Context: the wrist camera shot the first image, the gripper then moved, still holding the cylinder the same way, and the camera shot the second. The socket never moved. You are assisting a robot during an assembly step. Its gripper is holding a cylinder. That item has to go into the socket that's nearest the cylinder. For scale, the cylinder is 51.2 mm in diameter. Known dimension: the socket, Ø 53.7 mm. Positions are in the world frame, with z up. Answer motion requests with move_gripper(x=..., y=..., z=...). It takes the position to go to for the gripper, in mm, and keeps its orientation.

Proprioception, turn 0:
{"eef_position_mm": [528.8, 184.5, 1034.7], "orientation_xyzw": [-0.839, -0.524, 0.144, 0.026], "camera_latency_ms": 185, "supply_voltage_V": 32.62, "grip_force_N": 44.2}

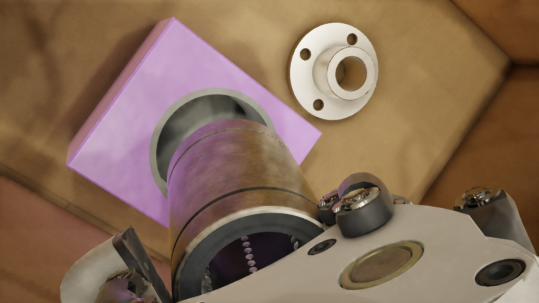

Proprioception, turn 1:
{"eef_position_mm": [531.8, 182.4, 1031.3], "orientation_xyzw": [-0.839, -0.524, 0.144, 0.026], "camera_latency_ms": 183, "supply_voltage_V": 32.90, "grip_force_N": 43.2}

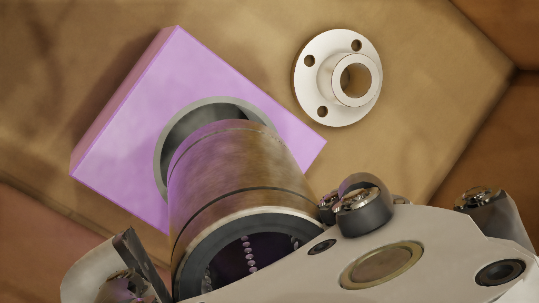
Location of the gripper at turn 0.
[528.8, 184.5, 1034.7]
